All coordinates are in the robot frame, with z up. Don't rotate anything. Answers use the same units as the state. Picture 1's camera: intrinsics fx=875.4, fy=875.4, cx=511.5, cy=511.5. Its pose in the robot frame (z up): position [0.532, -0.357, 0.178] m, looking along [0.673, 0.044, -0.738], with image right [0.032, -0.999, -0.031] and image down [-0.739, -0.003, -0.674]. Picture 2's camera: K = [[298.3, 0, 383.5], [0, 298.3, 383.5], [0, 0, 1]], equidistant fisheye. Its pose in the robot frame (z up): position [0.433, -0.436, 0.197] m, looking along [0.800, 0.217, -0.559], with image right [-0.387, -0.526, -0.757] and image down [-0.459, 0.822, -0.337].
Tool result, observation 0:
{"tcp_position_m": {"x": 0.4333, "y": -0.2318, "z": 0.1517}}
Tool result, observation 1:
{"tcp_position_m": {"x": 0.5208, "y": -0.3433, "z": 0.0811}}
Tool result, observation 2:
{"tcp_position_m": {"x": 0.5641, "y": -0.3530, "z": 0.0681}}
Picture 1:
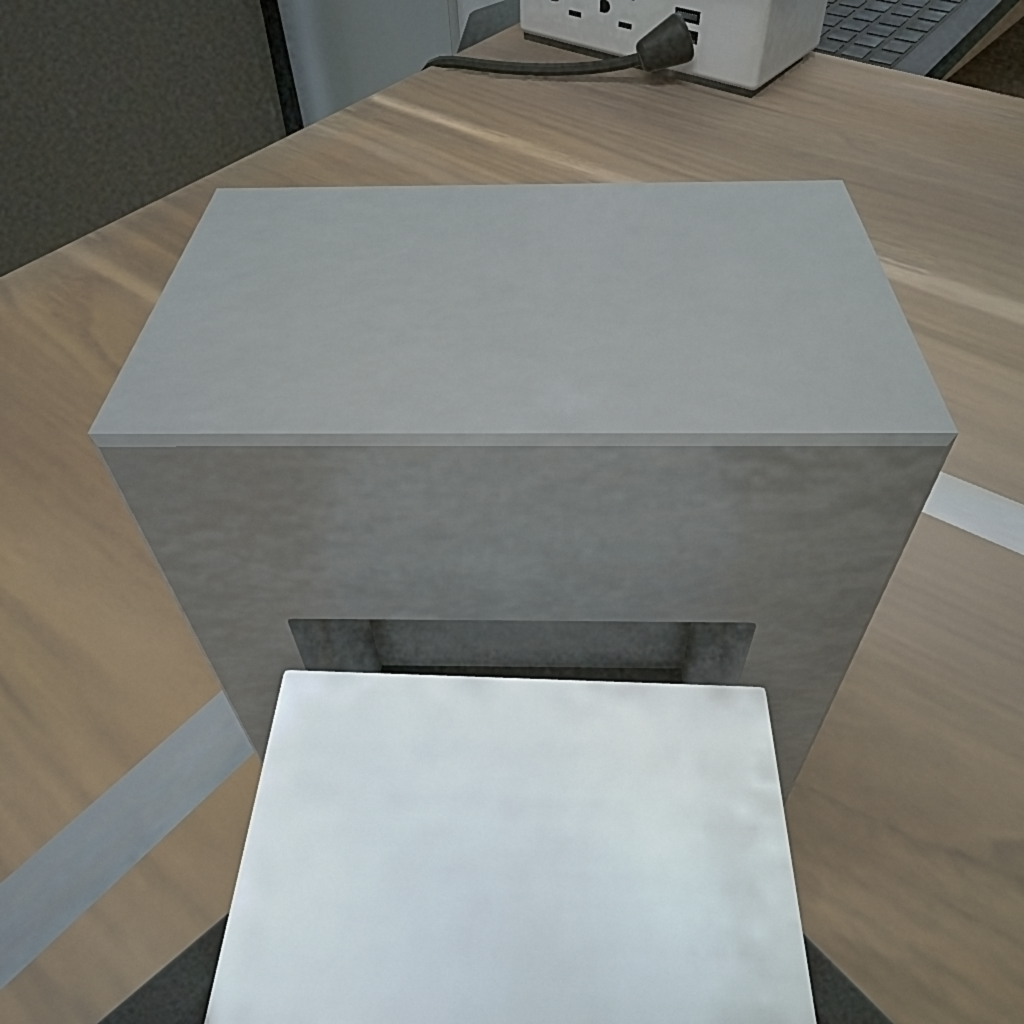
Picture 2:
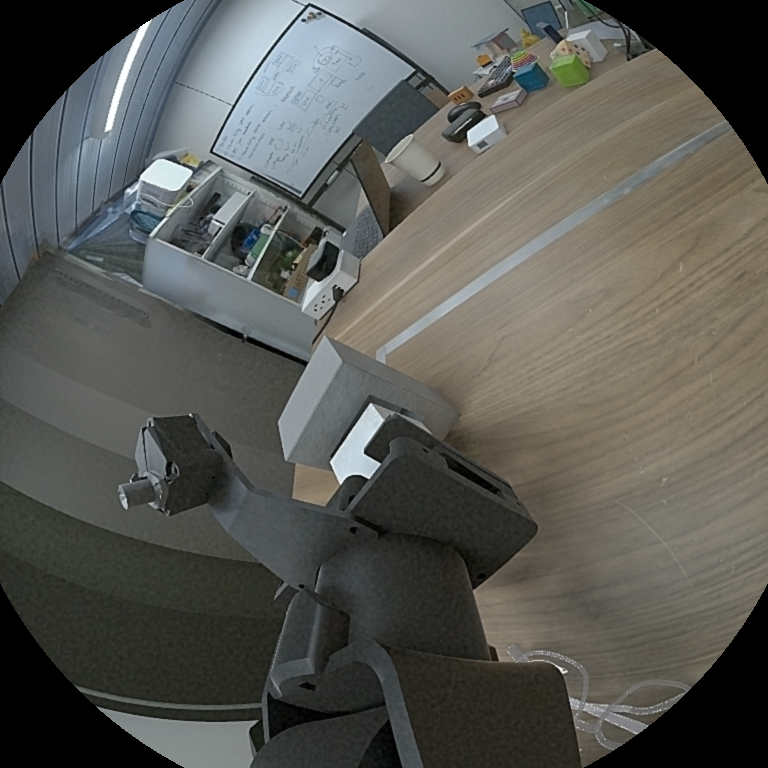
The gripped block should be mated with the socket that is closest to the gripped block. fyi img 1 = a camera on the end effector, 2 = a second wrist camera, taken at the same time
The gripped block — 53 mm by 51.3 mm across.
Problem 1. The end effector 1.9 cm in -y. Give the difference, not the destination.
{"x": 0.0000, "y": -0.0190, "z": 0.0000}
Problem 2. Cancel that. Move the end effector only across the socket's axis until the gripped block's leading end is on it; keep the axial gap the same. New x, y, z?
{"x": 0.5641, "y": -0.3530, "z": 0.0626}
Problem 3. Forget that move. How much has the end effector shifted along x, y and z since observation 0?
{"x": 0.1308, "y": -0.1212, "z": -0.0836}
